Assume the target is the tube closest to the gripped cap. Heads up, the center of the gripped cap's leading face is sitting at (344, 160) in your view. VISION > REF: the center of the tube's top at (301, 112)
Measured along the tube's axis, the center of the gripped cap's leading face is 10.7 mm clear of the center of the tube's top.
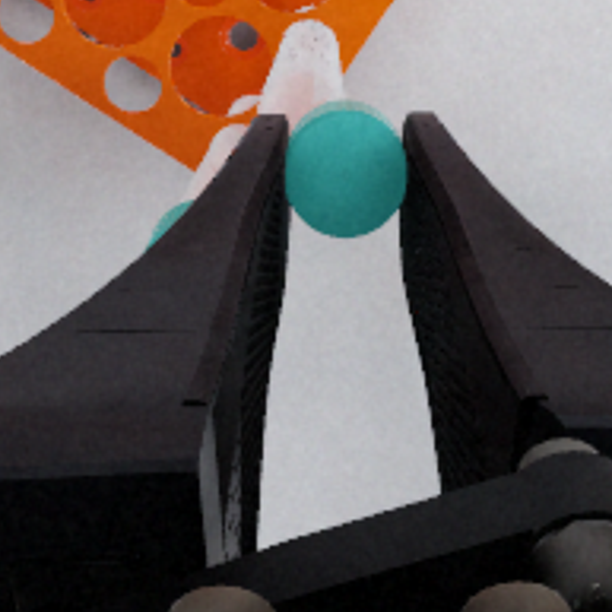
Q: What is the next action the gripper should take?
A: Tilt the gripped cap's tail end 9.1° to the far side, pivoting on its leading end. Move the gripped cap 8.4 mm left and 5.0 mm to the near side. Then guide it straight on.

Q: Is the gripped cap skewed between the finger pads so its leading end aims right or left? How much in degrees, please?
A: 0.1° left

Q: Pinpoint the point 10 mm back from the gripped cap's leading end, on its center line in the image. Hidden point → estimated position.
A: (345, 173)

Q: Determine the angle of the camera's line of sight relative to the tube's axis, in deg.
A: 17.0

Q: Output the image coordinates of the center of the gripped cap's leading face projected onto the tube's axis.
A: (298, 130)

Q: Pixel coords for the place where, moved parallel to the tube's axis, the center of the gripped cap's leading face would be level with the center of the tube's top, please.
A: (343, 139)
